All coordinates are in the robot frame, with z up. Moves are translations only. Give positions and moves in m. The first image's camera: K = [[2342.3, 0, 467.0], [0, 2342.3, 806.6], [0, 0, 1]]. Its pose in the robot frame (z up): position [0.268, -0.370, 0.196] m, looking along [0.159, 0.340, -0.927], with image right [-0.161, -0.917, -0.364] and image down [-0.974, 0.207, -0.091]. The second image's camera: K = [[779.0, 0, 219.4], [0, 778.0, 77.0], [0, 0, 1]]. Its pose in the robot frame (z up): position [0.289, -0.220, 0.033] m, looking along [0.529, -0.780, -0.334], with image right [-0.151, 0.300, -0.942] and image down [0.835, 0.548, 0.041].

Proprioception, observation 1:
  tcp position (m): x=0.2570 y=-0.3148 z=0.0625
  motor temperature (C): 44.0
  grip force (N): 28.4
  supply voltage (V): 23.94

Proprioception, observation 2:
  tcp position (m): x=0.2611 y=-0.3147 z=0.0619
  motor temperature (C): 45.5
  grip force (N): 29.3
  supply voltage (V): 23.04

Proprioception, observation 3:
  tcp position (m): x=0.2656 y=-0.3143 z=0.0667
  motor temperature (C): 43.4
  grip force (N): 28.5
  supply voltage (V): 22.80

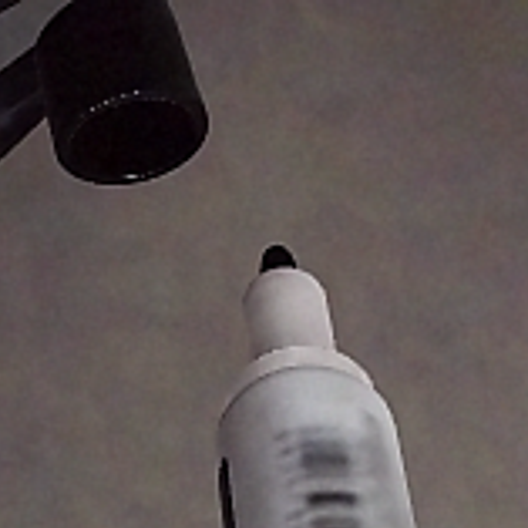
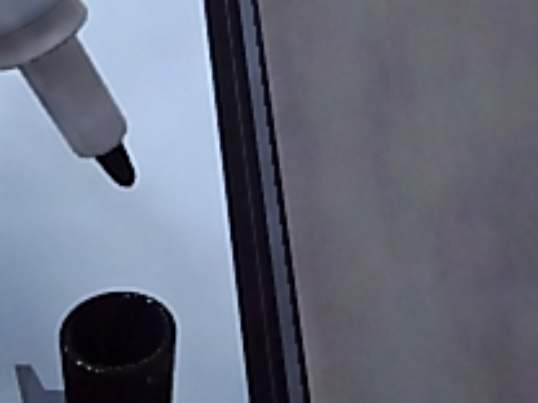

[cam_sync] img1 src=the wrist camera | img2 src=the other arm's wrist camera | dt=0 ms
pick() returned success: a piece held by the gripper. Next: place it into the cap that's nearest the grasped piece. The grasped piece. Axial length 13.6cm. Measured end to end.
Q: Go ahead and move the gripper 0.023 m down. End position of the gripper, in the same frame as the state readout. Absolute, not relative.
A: x=0.2656 y=-0.3143 z=0.0437
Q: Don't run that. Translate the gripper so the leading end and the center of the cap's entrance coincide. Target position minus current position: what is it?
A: x=0.0132 y=0.0111 z=0.0027
